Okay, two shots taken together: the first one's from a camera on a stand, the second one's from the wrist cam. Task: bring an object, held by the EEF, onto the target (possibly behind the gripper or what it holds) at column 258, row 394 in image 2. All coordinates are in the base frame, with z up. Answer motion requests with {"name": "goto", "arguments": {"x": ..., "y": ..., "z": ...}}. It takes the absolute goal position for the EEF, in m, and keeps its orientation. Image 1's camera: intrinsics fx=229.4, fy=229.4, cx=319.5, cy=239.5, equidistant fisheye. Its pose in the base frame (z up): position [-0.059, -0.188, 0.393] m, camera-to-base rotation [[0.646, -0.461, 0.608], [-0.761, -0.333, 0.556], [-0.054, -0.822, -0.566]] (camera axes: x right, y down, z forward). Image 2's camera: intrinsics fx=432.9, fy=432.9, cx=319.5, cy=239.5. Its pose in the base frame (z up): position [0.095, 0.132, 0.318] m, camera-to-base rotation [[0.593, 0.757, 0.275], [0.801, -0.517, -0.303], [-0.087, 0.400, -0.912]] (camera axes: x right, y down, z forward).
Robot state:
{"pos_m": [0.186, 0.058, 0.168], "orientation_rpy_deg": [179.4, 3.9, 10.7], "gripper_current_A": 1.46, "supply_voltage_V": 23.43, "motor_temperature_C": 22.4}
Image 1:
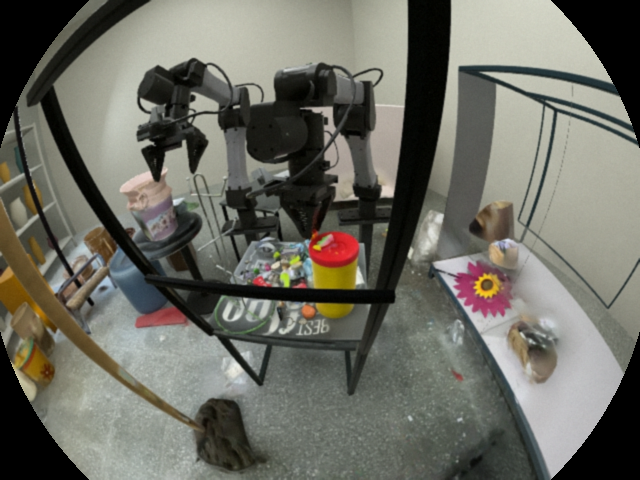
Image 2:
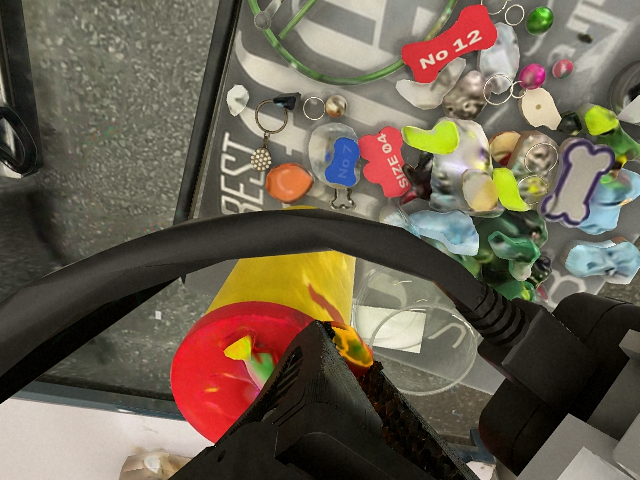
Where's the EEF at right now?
[0.186, 0.058, 0.168]
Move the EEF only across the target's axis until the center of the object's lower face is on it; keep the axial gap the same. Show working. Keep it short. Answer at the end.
Now at [0.186, 0.058, 0.168]
Move by [0.005, -0.049, 0.000]
x: 0.186 + 0.005 = 0.191
y: 0.058 - 0.049 = 0.009
z: 0.168 + 0.000 = 0.168
Answer: {"name": "goto", "arguments": {"x": 0.191, "y": 0.009, "z": 0.168}}
